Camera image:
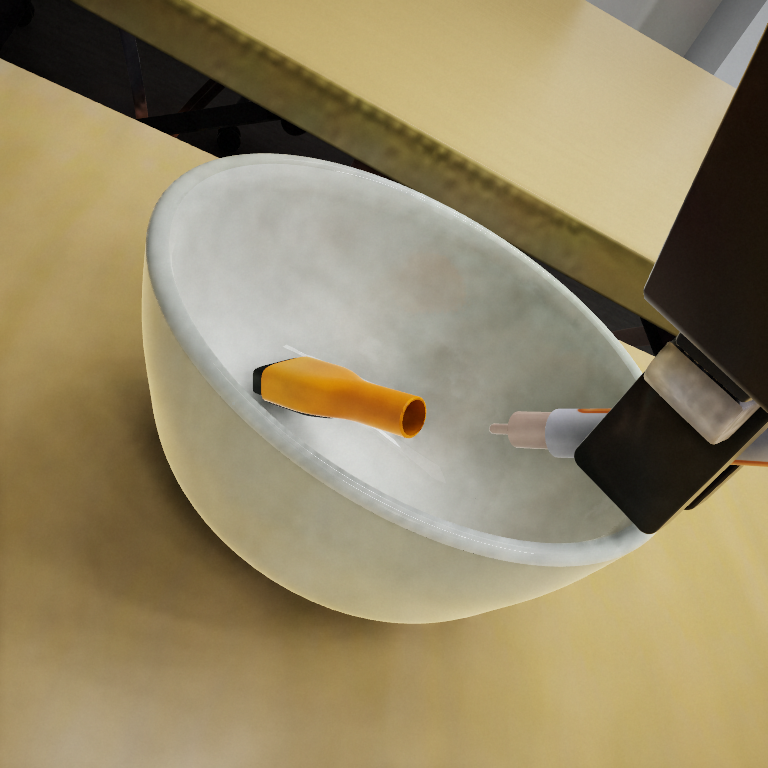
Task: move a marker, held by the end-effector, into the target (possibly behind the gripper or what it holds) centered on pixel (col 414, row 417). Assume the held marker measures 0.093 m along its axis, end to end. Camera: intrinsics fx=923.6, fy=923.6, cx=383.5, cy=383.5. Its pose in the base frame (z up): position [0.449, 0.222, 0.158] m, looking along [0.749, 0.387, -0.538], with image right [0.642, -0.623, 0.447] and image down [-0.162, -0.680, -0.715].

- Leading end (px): x=490, y=428
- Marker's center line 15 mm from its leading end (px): x=547, y=430
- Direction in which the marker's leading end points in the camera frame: [-0.74, 0.01, 0.67]
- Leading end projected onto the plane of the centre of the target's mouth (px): x=419, y=407
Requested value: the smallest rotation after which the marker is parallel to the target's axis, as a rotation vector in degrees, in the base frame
[14, 1, 1]
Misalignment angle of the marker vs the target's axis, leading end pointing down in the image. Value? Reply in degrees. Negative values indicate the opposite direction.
12
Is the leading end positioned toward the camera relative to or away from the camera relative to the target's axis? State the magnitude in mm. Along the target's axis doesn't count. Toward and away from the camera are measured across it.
Away, 1.2 mm
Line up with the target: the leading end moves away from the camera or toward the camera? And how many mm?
Toward, 1.2 mm
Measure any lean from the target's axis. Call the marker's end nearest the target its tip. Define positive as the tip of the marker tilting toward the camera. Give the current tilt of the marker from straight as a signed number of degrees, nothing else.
-6
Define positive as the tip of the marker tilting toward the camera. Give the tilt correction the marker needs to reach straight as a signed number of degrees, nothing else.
6
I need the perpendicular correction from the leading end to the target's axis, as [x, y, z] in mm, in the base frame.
[-2.1, -1.1, -1.8]
